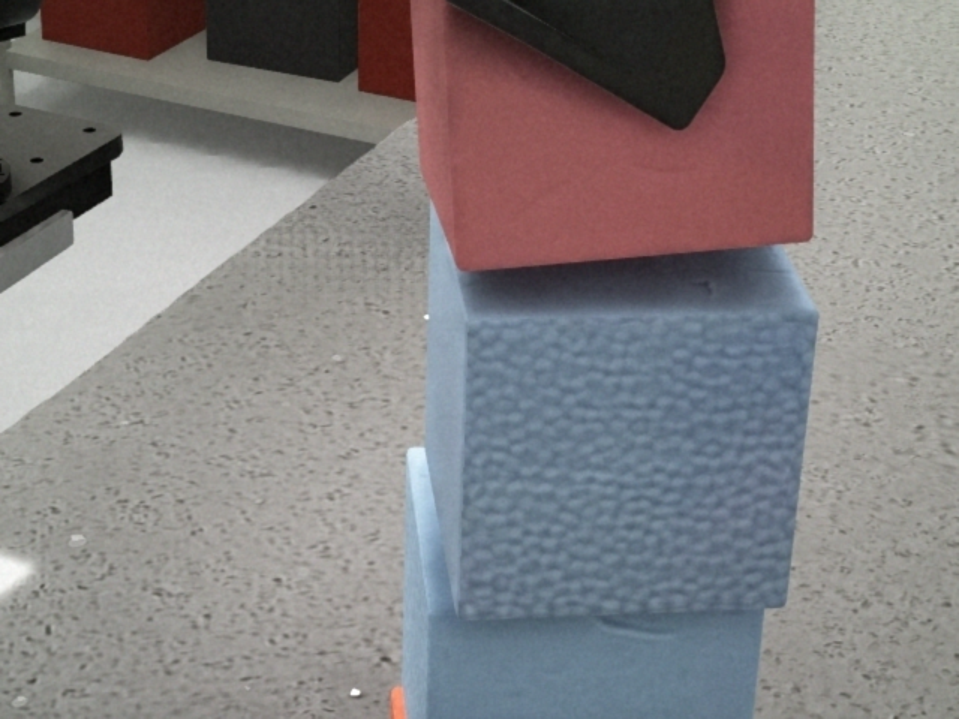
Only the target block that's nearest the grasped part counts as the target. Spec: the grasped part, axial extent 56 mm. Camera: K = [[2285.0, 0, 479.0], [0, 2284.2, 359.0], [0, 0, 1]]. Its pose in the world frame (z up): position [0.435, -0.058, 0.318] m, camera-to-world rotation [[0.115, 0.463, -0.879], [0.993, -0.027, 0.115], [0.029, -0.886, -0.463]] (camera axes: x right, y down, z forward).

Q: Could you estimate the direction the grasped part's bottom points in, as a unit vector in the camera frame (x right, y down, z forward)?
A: [0.05, 0.93, 0.36]
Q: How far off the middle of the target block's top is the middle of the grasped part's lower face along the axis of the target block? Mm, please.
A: 6 mm
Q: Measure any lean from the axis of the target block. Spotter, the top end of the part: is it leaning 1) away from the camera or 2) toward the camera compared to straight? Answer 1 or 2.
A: 1
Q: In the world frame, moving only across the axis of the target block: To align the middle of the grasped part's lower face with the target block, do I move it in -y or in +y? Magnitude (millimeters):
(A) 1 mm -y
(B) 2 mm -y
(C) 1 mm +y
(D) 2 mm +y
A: D
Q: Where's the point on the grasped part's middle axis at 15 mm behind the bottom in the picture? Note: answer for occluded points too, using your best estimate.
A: (602, 117)
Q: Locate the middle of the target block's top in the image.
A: (614, 237)
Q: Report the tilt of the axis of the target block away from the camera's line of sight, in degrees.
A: 66°
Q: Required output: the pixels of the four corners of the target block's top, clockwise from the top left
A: (429, 173), (743, 167), (822, 310), (465, 319)
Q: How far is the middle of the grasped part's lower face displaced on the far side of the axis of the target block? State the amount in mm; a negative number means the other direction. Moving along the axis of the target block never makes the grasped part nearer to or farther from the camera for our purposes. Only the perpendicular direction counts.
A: -1
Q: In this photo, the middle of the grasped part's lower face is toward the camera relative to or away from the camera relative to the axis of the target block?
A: toward
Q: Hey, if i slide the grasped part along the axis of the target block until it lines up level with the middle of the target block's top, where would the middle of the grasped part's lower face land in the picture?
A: (603, 240)
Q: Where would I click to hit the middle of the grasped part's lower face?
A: (605, 206)
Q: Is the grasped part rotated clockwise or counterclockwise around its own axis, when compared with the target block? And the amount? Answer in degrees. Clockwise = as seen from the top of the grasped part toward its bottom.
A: counterclockwise, 1°
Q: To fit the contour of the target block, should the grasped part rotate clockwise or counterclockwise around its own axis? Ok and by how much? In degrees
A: clockwise, 1°
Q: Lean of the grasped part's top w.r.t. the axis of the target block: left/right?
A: left
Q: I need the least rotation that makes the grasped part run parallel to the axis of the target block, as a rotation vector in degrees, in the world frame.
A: [-4, 7, 0]
